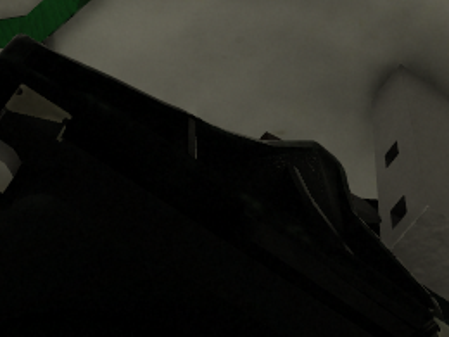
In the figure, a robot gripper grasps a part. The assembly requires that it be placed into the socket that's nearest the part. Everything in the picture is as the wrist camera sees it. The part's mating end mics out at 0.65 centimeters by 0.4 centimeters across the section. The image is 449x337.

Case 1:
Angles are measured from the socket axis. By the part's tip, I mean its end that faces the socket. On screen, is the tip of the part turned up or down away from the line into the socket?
up
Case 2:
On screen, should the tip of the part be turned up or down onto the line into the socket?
down
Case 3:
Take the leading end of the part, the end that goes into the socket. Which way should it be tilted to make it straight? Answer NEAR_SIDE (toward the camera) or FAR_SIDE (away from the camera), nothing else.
NEAR_SIDE
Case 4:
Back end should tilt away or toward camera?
away
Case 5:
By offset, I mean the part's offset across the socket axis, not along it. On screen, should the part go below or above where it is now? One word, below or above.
above
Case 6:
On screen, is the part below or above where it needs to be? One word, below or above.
below
